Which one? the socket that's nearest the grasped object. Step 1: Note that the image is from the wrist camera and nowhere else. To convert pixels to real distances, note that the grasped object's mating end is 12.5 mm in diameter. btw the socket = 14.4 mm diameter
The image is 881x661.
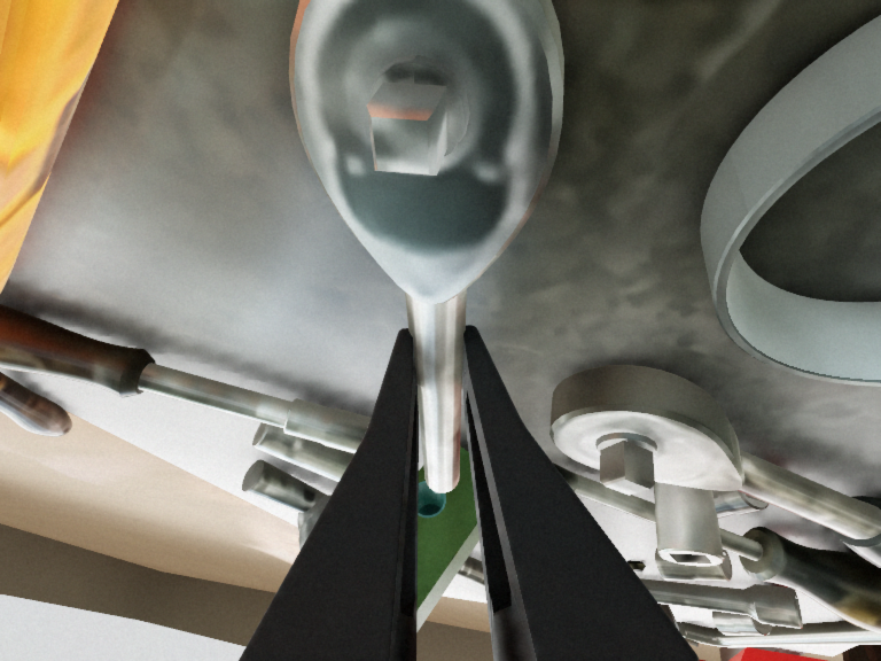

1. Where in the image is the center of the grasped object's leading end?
(442, 478)

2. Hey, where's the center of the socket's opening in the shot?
(427, 498)

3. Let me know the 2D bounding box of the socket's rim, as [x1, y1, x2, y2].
[411, 482, 444, 515]

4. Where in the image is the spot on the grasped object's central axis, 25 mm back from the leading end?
(441, 444)

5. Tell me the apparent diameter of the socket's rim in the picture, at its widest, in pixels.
33

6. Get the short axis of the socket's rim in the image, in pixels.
32

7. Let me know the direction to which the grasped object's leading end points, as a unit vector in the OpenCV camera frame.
[0.02, 0.67, 0.74]

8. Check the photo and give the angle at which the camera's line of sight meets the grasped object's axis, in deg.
25

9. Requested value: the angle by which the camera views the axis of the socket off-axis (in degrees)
16

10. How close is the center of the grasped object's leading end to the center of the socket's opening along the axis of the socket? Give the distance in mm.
41.1 mm

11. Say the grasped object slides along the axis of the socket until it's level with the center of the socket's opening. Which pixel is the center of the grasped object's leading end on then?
(443, 509)

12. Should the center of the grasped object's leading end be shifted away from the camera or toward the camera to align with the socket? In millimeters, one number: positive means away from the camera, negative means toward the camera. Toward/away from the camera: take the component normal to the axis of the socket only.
+5.2

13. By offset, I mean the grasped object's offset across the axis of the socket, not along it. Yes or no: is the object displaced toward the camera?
Yes

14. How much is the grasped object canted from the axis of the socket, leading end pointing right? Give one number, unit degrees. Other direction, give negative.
-1

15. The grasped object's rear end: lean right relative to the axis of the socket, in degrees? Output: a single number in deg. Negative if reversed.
+1

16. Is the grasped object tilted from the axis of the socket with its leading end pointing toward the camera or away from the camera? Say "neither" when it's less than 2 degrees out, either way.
toward

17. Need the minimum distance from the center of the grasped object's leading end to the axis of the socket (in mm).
8.3
